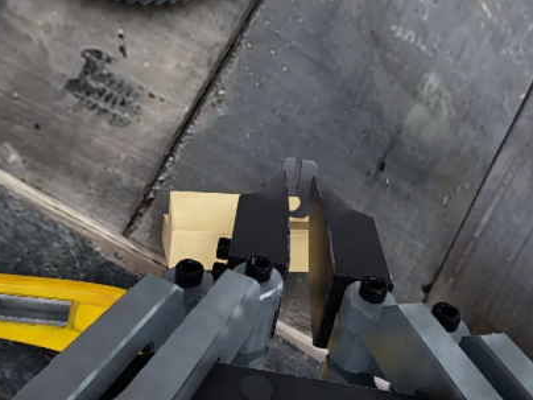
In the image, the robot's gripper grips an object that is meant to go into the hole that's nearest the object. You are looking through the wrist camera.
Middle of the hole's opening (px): x=291, y=225
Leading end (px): x=290, y=216
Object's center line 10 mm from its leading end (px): x=295, y=187
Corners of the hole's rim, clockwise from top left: x=267, y=220, x=312, y=221, x=316, y=230, x=270, y=228
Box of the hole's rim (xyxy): [267, 220, 316, 230]

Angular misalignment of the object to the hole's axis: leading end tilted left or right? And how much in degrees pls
1° left

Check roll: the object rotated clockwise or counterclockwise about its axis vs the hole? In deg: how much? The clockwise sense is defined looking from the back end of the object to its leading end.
12° clockwise

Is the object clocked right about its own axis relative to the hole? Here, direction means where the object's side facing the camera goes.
No
